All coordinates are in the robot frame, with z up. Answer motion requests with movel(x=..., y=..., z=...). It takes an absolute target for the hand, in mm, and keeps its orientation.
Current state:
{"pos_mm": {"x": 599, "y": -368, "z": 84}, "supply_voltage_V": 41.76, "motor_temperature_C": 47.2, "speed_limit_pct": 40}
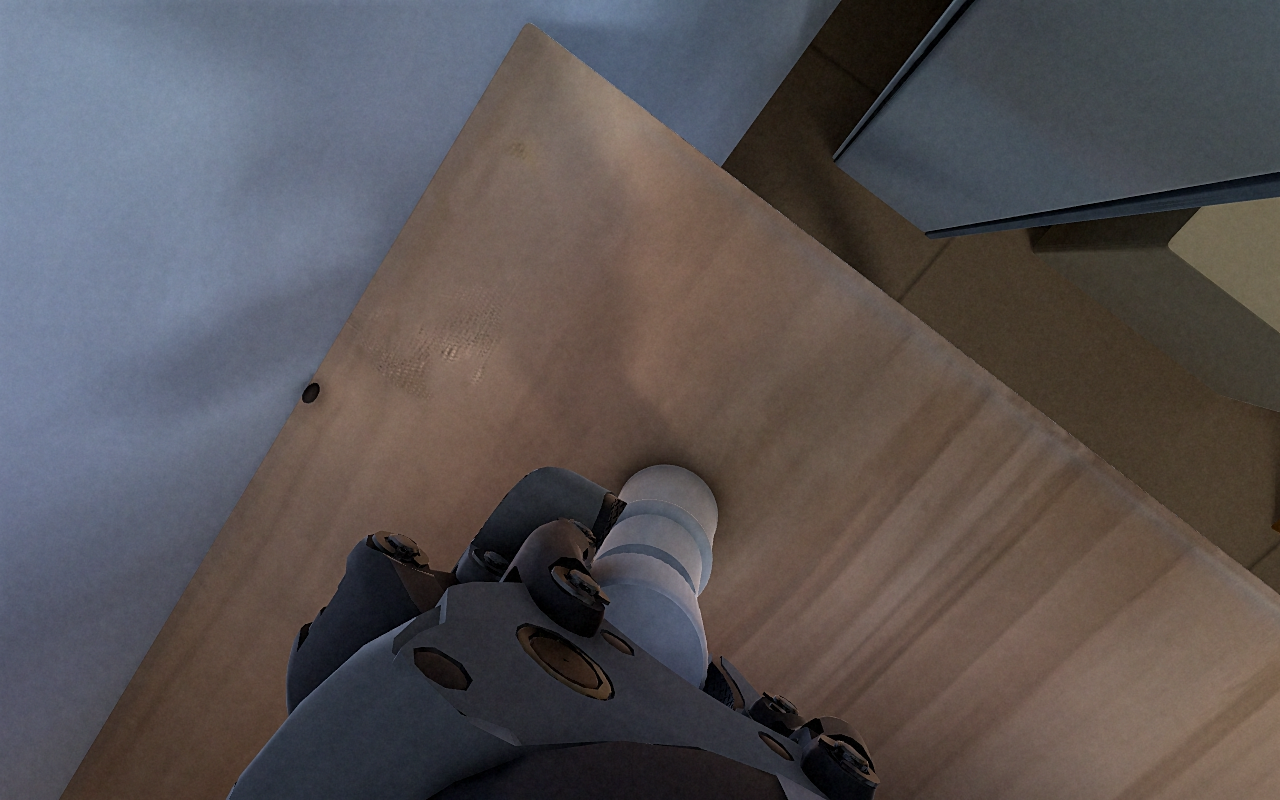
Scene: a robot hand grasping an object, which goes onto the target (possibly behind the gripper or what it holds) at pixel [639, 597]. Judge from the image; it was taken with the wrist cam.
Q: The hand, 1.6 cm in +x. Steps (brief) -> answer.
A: Now at {"x": 599, "y": -368, "z": 84}
Move by {"x": 16, "y": 0, "z": 0}
x: 599 + 16 = 615
y: -368 + 0 = -368
z: 84 + 0 = 84
Final answer: movel(x=615, y=-368, z=84)
